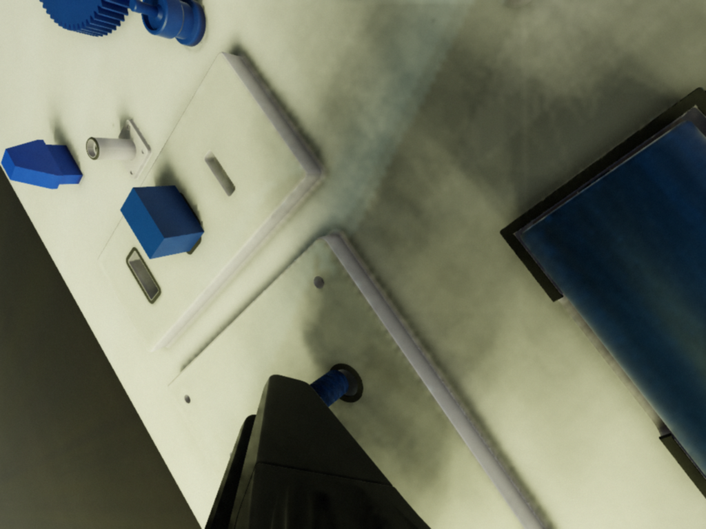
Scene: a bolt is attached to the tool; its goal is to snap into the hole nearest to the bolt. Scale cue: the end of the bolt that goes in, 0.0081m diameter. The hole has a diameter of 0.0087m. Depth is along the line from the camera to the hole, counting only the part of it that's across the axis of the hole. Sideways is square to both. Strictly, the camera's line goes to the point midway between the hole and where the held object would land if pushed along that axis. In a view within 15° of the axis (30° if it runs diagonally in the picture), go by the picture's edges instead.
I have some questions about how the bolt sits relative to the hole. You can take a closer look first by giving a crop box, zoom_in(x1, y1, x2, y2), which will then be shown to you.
zoom_in(290, 320, 390, 420)
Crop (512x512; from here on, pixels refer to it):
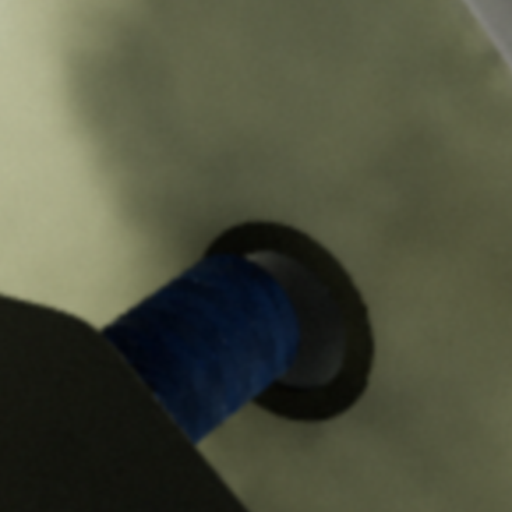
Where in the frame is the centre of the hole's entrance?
[281, 322]
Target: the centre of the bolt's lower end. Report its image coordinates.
[241, 316]
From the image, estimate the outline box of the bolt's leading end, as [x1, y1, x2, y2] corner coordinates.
[185, 250, 300, 381]
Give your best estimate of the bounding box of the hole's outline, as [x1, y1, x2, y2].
[220, 251, 345, 392]
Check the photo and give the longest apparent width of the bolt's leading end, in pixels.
140 px
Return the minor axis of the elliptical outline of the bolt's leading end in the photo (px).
103 px
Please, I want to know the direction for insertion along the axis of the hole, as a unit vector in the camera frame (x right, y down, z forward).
[0.52, -0.19, 0.83]
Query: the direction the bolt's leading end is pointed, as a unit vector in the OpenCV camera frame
[0.52, -0.18, 0.84]
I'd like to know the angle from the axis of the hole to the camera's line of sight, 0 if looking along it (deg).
42°
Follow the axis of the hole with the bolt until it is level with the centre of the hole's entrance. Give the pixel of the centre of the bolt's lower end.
[261, 301]
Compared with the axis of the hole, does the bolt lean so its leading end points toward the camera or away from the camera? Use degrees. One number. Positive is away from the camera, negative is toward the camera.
1
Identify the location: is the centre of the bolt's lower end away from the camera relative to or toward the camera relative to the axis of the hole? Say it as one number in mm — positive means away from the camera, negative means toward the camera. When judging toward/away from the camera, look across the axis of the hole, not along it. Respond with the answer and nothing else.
0.3
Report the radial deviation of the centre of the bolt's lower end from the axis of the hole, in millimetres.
1.7 mm
